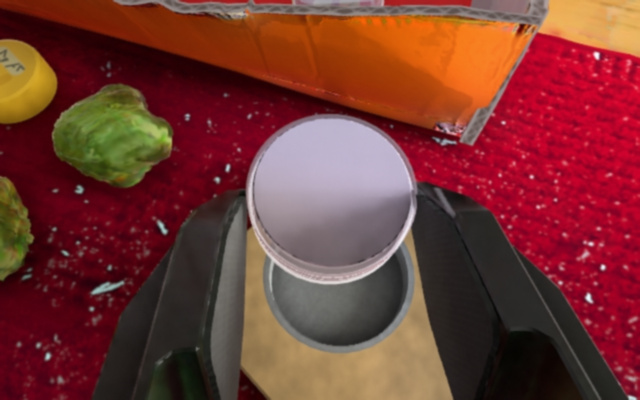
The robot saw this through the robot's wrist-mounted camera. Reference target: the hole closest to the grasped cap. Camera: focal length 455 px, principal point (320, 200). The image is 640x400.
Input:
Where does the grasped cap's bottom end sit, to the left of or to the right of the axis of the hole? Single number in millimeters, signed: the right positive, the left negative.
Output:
-5.9

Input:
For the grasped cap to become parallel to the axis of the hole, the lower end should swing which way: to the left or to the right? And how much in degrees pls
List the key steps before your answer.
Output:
Lower end at (328, 207)
10 mm back along its center line: (331, 193)
If it were straight, that would be at (330, 190)
The difference has a component of 1.0 px to the right
At about 4.41 px/mm, that's 1.0 / 4.41 = 0.2 mm
Its rear end leans asin(0.2 / 10) = 1° that way, so its lower end points to the left
Final answer: 1 degree right

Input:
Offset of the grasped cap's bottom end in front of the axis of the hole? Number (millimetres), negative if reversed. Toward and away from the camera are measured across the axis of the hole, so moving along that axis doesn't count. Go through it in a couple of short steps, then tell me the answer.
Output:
Lower end at (328, 207), hole at (339, 273)
Gap along the axis ≈ 28.2 mm
Pushed straight in, it lands at (324, 242)
Its miss has a component of 27.5 px away from the viewer
Scale that way ≈ 3.22 px/mm
Offset = 27.5 / 3.22 = 8.5 mm
Final answer: -8.5
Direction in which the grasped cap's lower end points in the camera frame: [-0.04, 0.34, 0.94]
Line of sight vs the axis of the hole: 15 degrees
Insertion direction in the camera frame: [-0.03, 0.39, 0.92]
